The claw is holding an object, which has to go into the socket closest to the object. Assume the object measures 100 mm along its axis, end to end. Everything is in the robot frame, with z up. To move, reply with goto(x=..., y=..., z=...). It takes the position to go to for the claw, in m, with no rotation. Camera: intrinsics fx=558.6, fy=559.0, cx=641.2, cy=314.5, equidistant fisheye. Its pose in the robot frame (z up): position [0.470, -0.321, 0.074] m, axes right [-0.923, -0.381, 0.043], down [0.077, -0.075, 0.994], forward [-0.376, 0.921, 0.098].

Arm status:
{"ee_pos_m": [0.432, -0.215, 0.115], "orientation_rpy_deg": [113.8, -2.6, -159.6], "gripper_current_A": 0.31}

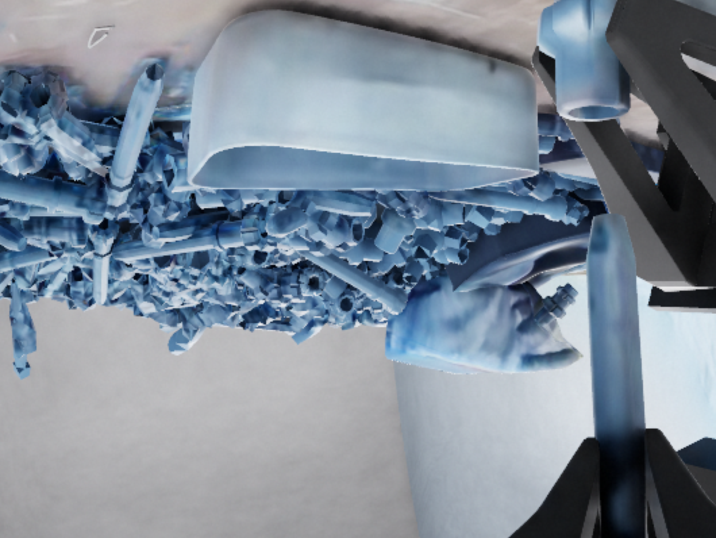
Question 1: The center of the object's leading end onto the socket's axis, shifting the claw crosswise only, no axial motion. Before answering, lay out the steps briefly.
Now at [0.432, -0.215, 0.115]
Move by [0.004, -0.005, 0.000]
x: 0.432 + 0.004 = 0.436
y: -0.215 - 0.005 = -0.220
z: 0.115 + 0.000 = 0.115
Final answer: goto(x=0.436, y=-0.220, z=0.115)
